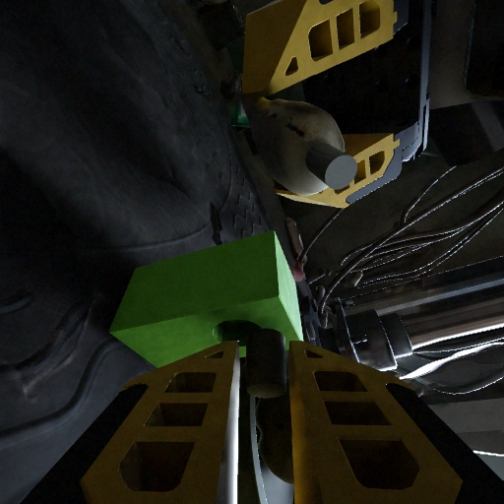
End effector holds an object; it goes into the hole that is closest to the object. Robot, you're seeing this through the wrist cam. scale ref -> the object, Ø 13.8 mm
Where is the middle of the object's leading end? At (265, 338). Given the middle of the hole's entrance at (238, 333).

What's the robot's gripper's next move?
Shift the object 9.9 mm to the left and 2.4 mm further from the camera. Then guide it straight in.
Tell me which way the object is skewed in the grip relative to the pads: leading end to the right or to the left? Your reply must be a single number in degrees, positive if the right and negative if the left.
0
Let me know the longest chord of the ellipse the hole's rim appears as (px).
51 px
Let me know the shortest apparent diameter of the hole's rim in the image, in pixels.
27 px
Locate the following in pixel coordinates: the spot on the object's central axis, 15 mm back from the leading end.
(266, 380)
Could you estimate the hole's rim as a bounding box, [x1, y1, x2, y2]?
[212, 319, 263, 346]
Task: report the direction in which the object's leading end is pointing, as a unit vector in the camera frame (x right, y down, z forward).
[0.02, -0.68, 0.74]
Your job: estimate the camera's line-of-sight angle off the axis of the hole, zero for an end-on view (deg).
60°
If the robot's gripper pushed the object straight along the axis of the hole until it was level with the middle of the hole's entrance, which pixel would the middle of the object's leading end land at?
(265, 330)
